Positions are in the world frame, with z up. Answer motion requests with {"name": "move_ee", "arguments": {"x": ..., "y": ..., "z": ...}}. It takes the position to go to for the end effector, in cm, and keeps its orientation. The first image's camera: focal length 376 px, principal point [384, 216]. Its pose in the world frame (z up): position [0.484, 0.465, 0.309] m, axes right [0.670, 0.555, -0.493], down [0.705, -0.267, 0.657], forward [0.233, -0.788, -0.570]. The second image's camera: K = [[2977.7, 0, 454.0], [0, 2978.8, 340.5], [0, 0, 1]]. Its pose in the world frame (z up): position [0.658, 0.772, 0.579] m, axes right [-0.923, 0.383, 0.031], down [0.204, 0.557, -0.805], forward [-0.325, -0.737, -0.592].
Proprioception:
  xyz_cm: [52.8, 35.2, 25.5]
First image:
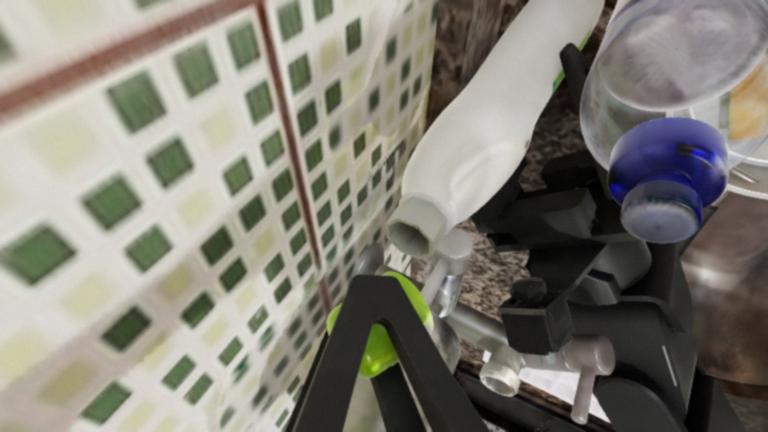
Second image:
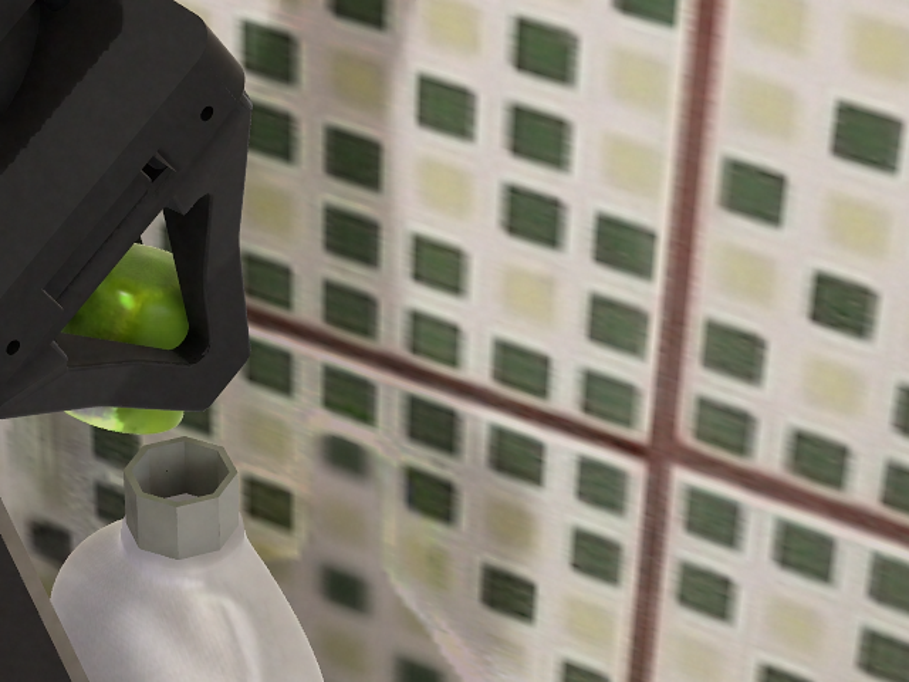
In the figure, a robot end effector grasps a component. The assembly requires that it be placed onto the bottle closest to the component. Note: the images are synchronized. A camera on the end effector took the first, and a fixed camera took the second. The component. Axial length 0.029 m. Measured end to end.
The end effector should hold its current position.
{"name": "move_ee", "arguments": {"x": 52.8, "y": 35.2, "z": 25.5}}
